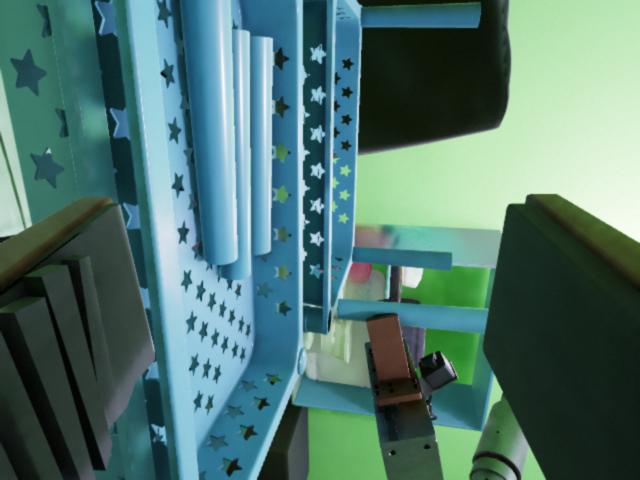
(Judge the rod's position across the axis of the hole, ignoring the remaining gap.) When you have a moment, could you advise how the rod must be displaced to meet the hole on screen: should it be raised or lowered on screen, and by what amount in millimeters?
Lowered, 12 mm

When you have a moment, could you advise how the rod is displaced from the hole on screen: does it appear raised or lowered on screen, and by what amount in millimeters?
Raised, 12 mm

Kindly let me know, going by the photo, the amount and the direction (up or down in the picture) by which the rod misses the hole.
Up, 12 mm

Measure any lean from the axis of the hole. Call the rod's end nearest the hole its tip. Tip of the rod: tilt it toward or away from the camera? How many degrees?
Away, 11.4°

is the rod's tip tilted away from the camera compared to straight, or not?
no

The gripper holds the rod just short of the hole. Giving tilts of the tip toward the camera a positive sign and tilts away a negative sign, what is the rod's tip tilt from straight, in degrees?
+11.4°
